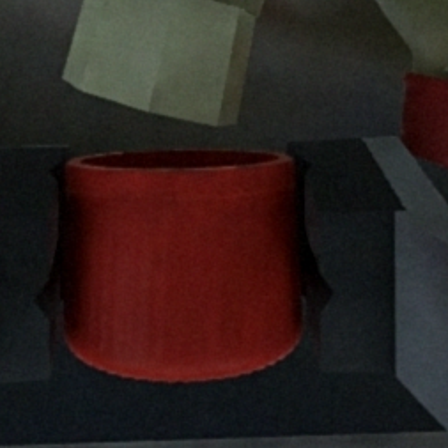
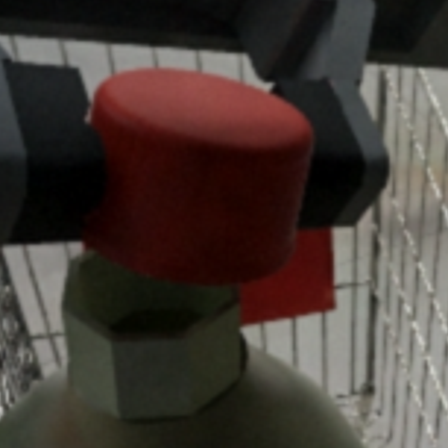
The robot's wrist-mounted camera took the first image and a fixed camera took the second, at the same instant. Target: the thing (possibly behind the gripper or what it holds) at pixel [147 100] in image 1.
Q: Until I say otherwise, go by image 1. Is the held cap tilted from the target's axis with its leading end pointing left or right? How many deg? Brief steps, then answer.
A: Leading end at (179, 158)
10 mm back along its center line: (181, 247)
If it were straight, that would be at (161, 243)
The difference has a component of 20.2 px right
At about 7.85 px/mm, that's 20.2 / 7.85 = 2.6 mm
Its rear end leans asin(2.6 / 10) = 15° that way, so its leading end points left
Answer: left, 15°
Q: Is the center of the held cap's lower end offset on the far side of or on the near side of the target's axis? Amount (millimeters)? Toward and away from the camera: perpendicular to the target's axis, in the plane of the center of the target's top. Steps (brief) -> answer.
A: Image 1: leading end at (179, 158), target at (147, 100)
Image 2: leading end at (185, 229), target at (152, 281)
Let g be the gap along the axis, d the offset away from image 1's camera, and s the offset to the right in image 1
s ≈ 6.0 mm
In image 1 it looks 5.8 mm out along the axis: 1.0 g - 0.09 d = 5.8
In image 2 it looks 6.8 mm out along the axis: 0.76 g - 0.61 d + 0.22 s = 6.8
Solving: g = 5.6 mm, d = -2.0 mm
Answer: near side, 2.0 mm
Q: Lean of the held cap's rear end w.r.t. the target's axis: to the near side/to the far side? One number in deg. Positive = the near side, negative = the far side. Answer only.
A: 4
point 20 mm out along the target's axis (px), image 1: (109, 263)
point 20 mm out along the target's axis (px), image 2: (143, 161)
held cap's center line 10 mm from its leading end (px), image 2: (198, 165)
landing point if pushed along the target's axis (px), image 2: (187, 260)
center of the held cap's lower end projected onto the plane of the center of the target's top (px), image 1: (188, 113)
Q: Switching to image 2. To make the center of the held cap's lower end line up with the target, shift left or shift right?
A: left
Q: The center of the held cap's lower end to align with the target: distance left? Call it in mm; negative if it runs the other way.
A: 4.9
